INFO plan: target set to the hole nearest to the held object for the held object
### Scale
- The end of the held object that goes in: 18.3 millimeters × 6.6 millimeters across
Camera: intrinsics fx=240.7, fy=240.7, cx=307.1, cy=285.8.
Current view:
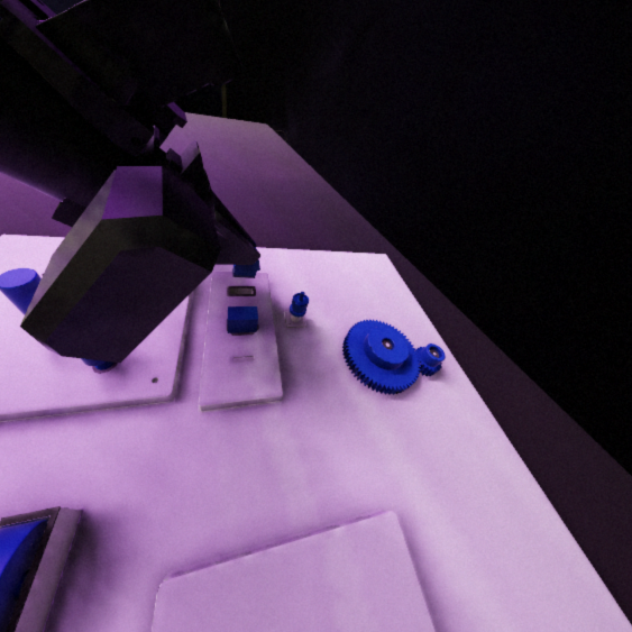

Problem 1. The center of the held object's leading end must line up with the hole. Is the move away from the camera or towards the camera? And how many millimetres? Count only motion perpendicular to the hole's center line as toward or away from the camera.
Towards, 5 mm

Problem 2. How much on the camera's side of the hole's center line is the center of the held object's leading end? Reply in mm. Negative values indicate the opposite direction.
-5

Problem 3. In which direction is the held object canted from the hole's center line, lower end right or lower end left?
Left

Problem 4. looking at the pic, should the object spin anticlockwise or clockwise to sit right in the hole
clockwise
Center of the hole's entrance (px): (241, 291)
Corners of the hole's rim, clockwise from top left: (229, 287), (252, 288), (253, 294), (229, 294)
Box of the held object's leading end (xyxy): [231, 271, 254, 278]
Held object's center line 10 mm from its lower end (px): (246, 265)
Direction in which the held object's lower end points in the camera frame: [-0.38, 0.73, 0.57]
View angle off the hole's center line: 43.3°
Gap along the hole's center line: 15 mm
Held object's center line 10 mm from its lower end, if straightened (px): (243, 266)
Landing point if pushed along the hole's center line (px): (243, 287)
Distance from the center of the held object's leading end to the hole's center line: 5 mm
